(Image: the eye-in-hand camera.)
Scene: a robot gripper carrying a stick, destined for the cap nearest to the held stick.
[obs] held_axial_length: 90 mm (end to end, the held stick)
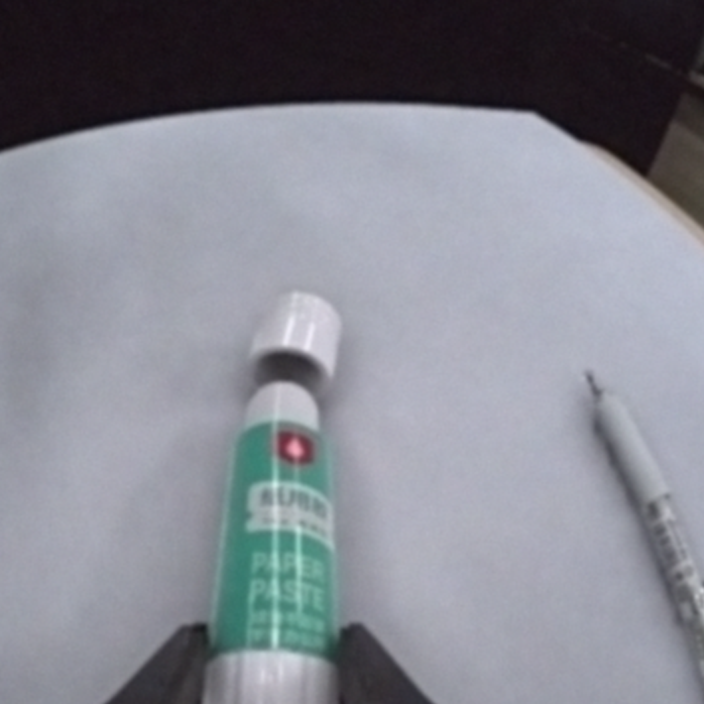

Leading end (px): (282, 406)
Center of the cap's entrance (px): (287, 377)
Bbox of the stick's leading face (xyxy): [251, 381, 314, 428]
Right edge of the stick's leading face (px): (313, 411)
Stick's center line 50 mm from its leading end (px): (277, 560)
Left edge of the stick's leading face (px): (251, 401)
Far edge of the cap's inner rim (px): (282, 399)
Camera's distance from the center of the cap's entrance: 14.9 cm
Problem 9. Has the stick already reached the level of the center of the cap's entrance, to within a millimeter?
No
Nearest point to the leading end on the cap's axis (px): (281, 403)
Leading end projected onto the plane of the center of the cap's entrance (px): (289, 380)
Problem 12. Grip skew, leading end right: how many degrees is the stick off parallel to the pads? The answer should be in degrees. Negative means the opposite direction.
1
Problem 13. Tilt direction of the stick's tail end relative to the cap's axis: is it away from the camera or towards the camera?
Towards
